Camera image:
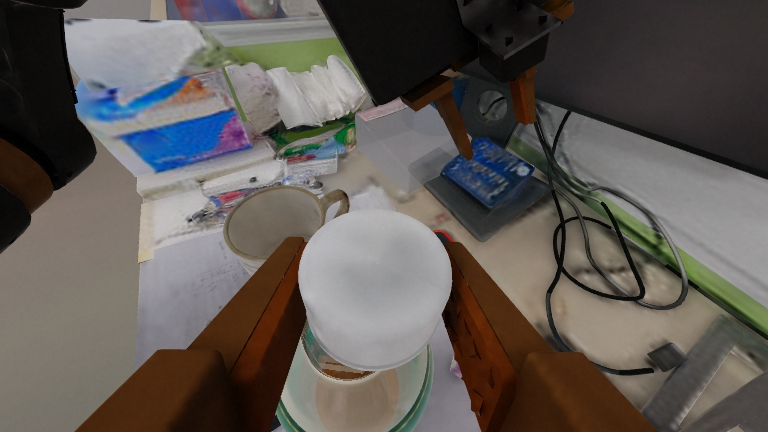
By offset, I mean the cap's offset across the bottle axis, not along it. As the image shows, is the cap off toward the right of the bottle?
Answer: Yes
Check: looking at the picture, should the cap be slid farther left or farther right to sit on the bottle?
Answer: Farther left
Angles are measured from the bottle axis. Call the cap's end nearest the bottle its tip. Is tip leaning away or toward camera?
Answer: toward
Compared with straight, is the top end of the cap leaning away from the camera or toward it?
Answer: Away
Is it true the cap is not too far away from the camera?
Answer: No
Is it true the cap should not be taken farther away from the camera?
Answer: Yes
